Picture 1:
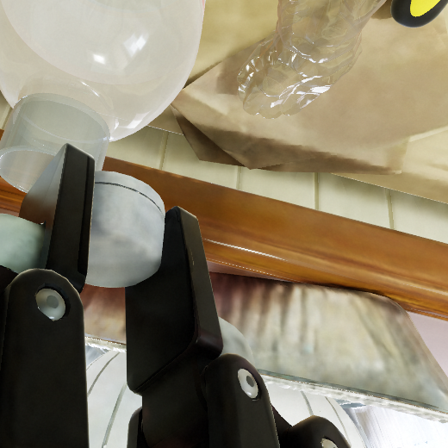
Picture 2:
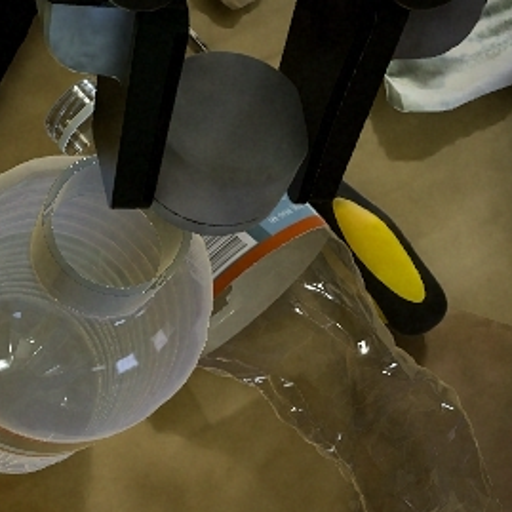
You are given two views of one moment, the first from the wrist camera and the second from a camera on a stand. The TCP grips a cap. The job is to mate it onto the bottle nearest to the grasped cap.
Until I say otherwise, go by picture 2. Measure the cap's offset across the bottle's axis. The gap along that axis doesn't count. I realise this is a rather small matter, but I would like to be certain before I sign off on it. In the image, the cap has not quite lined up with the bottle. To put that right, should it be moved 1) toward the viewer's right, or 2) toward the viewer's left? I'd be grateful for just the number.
2

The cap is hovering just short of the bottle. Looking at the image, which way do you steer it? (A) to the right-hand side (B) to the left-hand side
B

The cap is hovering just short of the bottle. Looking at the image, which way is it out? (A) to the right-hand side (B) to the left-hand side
A

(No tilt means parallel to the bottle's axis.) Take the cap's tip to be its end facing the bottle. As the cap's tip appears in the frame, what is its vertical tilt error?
Tip tilted down

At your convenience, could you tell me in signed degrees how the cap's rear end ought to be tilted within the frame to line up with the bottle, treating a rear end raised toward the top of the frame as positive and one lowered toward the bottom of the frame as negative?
-11°

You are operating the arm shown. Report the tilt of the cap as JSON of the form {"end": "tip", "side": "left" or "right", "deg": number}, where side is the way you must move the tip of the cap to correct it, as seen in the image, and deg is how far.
{"end": "tip", "side": "left", "deg": 3}

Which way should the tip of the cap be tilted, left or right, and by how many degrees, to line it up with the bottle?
Left, 3 degrees

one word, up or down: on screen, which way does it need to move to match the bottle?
down
